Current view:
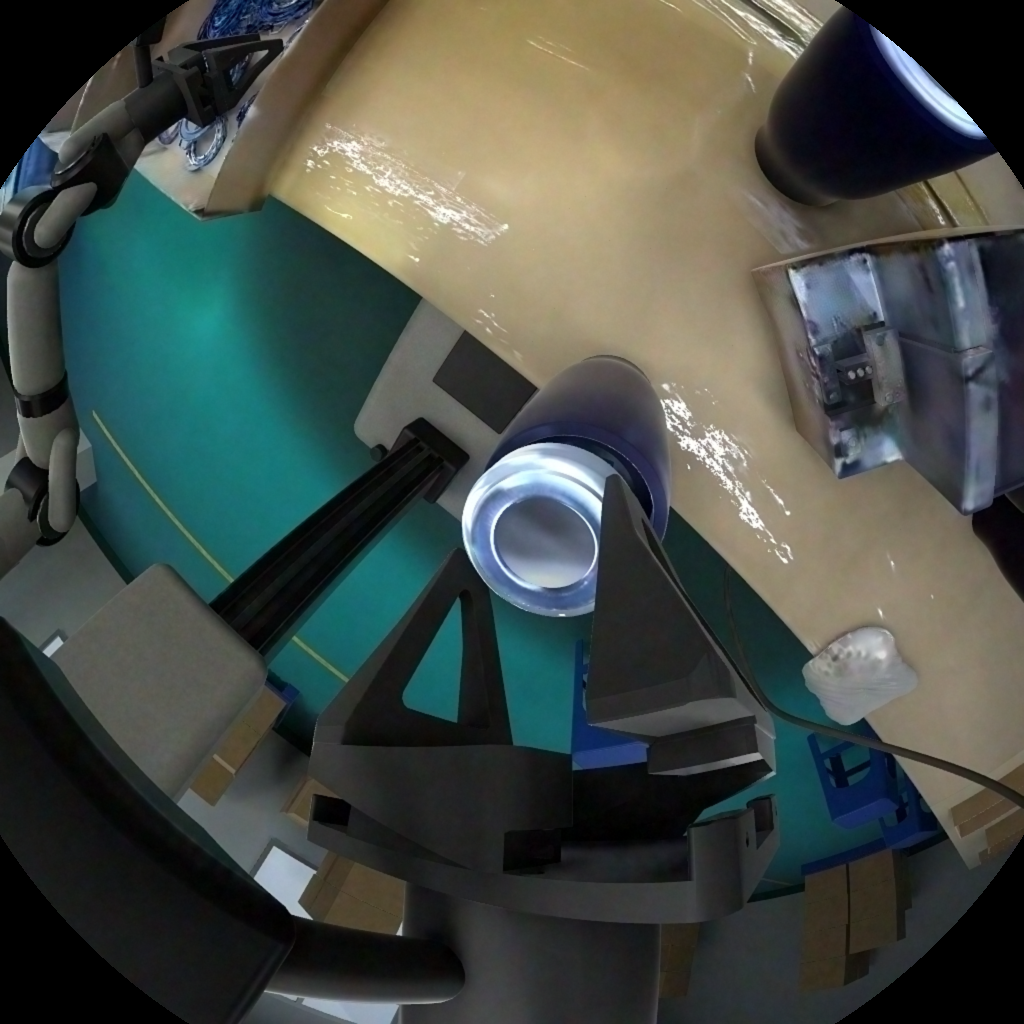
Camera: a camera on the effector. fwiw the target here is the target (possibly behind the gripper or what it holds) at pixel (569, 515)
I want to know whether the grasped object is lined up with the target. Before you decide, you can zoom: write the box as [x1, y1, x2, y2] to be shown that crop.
[450, 260, 810, 620]
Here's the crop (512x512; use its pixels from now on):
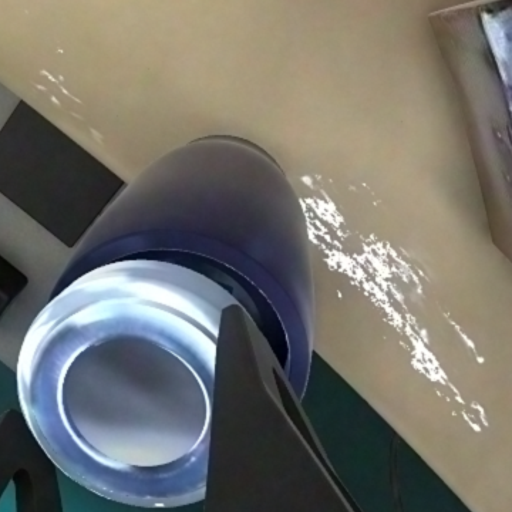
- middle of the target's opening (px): (170, 363)
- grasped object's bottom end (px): (149, 377)
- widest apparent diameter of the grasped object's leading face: 241 px
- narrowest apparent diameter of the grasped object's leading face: 209 px
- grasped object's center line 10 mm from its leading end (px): (139, 397)
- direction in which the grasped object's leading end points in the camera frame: [0.33, -0.41, 0.85]
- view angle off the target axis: 32 deg
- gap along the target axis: 9.5 mm
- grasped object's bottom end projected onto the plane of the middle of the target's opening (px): (156, 359)
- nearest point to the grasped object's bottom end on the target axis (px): (163, 382)
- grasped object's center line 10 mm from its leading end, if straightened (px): (141, 400)
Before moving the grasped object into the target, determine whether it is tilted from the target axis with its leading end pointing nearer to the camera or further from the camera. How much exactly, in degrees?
4 deg further
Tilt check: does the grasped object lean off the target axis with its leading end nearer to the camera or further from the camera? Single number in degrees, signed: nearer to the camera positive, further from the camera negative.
-4
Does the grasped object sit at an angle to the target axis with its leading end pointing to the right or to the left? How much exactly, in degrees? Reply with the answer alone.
4 deg right
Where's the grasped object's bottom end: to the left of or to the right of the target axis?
left
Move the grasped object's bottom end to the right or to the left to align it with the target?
right
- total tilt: 5 deg
